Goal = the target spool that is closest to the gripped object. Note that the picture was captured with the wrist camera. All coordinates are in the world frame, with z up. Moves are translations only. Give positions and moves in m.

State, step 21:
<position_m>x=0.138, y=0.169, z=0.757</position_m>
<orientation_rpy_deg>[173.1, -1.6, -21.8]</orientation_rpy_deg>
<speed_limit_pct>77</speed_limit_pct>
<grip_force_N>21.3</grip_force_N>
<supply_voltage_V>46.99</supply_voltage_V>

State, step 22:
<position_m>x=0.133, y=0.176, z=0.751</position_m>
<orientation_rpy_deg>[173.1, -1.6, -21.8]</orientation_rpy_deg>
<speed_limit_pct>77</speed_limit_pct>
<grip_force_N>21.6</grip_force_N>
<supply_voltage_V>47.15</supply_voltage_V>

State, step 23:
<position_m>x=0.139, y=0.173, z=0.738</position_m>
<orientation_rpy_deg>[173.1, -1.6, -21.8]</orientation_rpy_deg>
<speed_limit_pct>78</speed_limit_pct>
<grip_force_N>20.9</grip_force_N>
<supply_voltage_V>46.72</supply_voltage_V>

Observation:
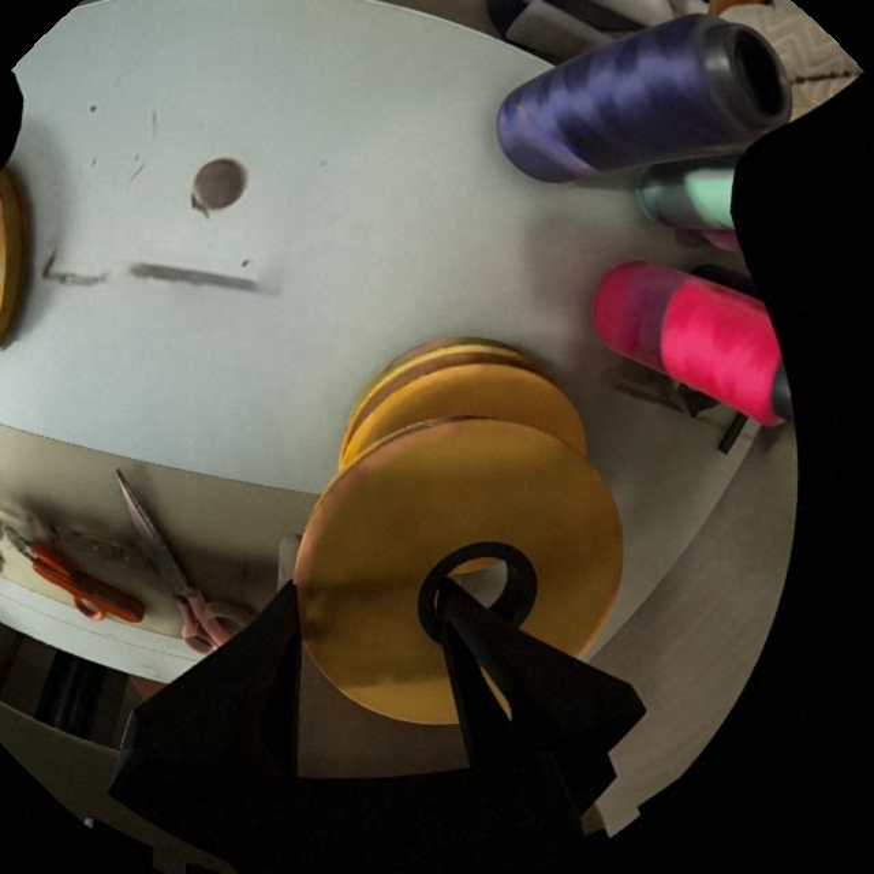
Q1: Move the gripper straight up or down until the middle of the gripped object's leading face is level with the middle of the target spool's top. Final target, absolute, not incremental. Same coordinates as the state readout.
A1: x=0.139, y=0.173, z=0.689
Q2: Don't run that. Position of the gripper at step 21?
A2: x=0.138, y=0.169, z=0.757
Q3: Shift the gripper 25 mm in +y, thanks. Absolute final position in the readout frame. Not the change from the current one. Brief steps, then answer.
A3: Now at x=0.139, y=0.173, z=0.738
Move by x=0.000, y=0.025, z=0.000
x: 0.139 + 0.000 = 0.139
y: 0.173 + 0.025 = 0.198
z: 0.738 + 0.000 = 0.738
Final answer: x=0.139, y=0.198, z=0.738
